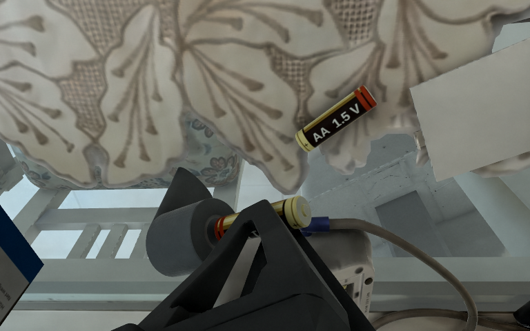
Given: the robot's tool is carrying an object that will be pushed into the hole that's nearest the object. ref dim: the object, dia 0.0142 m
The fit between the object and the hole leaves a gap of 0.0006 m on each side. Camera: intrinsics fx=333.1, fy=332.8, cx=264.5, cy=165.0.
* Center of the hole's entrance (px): (218, 232)
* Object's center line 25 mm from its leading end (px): (261, 221)
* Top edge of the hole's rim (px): (215, 218)
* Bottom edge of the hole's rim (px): (221, 247)
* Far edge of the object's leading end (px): (231, 228)
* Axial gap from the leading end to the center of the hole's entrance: 1 mm
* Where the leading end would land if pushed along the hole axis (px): (221, 231)
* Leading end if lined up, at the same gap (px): (220, 232)
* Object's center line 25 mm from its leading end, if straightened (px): (259, 221)
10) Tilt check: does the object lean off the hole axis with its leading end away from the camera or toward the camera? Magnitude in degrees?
3° toward
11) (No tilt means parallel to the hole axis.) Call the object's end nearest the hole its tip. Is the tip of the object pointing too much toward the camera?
Yes
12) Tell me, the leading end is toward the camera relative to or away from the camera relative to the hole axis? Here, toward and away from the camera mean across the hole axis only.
Away
